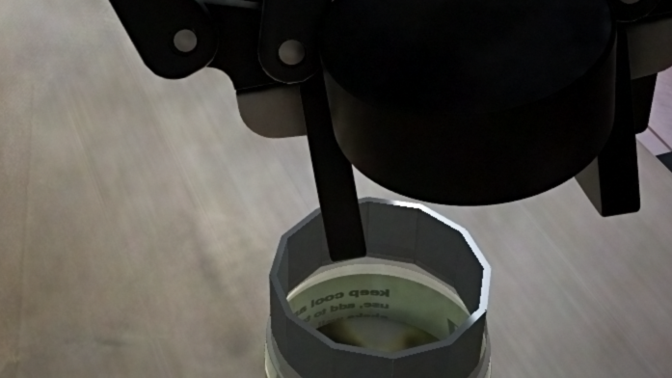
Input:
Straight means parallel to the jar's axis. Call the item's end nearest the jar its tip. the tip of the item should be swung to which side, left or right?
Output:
left

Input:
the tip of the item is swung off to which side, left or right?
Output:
right

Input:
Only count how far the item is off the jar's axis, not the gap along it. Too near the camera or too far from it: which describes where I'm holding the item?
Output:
Too far from it.

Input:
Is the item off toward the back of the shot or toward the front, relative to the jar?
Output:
Toward the back

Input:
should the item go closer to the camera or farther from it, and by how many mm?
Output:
closer to the camera, 6.7 mm

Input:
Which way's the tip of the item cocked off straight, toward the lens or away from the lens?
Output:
Away

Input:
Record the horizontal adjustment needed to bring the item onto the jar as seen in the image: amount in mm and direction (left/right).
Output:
13.8 mm left

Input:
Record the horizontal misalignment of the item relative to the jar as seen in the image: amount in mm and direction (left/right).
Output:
13.8 mm right

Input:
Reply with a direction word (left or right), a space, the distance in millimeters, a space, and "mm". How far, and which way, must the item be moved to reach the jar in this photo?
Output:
left 13.8 mm
